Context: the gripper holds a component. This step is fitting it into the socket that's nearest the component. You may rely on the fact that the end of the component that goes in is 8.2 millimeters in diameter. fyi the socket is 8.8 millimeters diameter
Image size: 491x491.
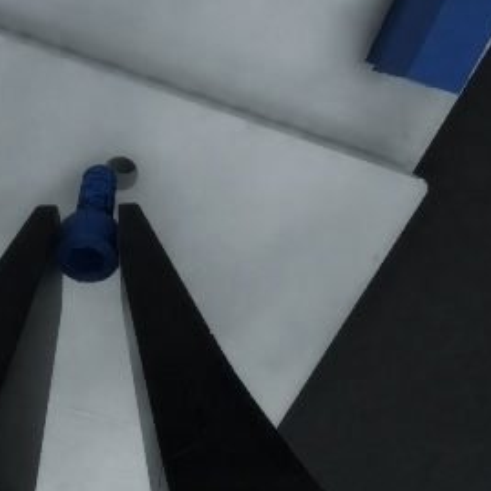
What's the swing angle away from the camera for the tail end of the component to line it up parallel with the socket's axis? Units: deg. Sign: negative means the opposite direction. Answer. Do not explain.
-14.1
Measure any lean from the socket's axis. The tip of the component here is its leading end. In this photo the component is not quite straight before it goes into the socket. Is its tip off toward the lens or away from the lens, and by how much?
Toward the lens, 14.1°
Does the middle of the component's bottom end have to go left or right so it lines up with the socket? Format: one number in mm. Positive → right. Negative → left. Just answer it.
4.5
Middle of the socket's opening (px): [120, 173]
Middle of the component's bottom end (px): [100, 177]
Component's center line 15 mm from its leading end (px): [94, 216]
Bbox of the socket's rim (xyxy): [103, 156, 137, 190]
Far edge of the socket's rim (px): [115, 189]
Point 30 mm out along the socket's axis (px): [109, 220]
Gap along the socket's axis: 7.9 mm
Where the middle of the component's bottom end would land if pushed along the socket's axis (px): [103, 168]
